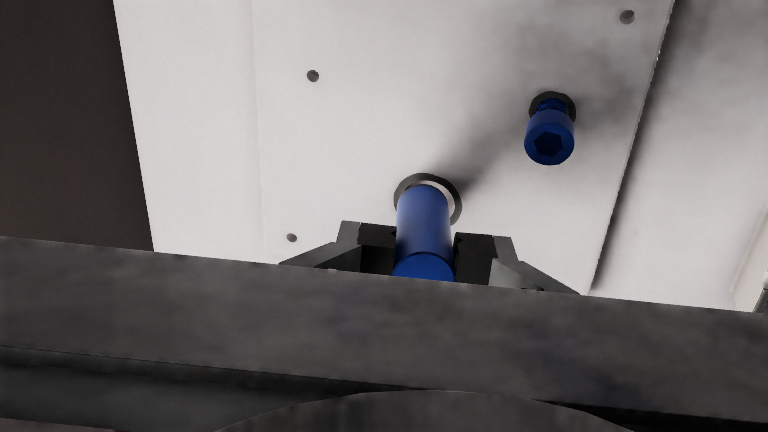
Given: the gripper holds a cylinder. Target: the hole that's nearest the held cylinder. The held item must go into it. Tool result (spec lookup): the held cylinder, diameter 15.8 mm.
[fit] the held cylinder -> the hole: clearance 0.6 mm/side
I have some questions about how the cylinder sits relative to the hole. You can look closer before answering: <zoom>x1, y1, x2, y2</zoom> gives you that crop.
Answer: <zoom>290, 130, 580, 420</zoom>
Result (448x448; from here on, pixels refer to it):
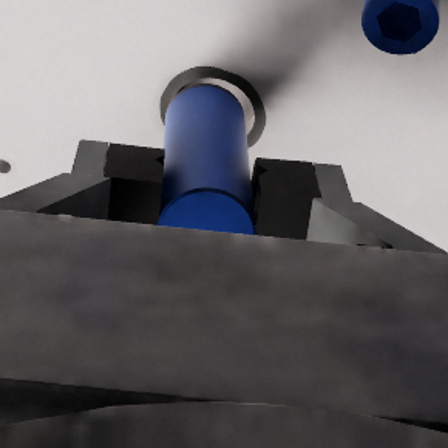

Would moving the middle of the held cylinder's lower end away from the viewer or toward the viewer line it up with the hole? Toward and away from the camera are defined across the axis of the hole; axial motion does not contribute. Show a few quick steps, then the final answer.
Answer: Leading end at (204, 119), hole at (212, 114)
Gap along the axis ≈ 5.6 mm
Pushed straight in, it lands at (209, 104)
Its miss has a component of 8.1 px toward the viewer
Scale that way ≈ 4.05 px/mm
Offset = 8.1 / 4.05 = 2.0 mm
Final answer: away

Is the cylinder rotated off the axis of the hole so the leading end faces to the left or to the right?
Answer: left

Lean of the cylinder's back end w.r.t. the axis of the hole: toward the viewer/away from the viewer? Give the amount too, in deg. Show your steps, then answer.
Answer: Leading end at (204, 119)
30 mm back along its center line: (205, 183)
If it were straight, that would be at (174, 212)
The difference has a component of 33.2 px toward the viewer
At about 4.42 px/mm, that's 33.2 / 4.42 = 7.5 mm
Its back end leans asin(7.5 / 30) = 14° that way, so its leading end points away from the viewer
Final answer: toward, 14 degrees

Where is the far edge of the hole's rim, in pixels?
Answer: (202, 146)

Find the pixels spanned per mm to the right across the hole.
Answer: 4.9

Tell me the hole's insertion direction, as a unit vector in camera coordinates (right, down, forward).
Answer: [0.22, -0.56, 0.80]

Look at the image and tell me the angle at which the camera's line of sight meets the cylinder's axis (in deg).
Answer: 22 degrees

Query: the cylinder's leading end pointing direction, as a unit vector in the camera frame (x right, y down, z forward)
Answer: [0.04, -0.38, 0.92]
